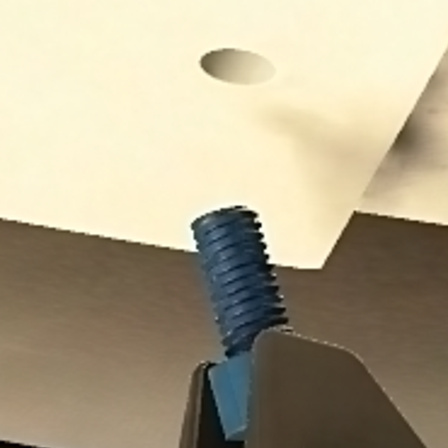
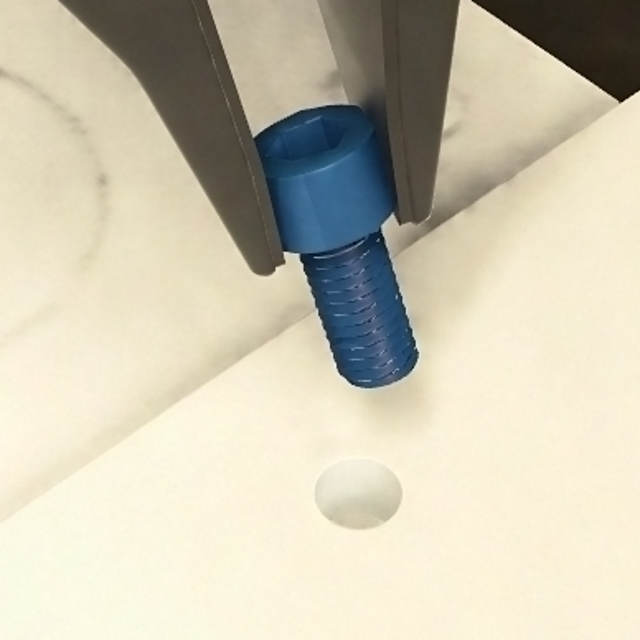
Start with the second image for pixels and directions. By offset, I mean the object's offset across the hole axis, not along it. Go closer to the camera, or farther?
Closer.

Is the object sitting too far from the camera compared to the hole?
Yes

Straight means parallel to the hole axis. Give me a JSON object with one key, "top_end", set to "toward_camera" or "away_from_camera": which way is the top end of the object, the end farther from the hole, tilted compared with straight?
{"top_end": "away_from_camera"}

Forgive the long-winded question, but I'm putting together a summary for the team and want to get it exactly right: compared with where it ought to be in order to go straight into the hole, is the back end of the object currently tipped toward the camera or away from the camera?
Away

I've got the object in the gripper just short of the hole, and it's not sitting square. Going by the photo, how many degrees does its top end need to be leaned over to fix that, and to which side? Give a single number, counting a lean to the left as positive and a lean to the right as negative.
-16°

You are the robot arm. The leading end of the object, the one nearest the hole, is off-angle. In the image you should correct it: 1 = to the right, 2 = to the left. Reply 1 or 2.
2

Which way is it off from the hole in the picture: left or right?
Right

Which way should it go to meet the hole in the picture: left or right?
Left
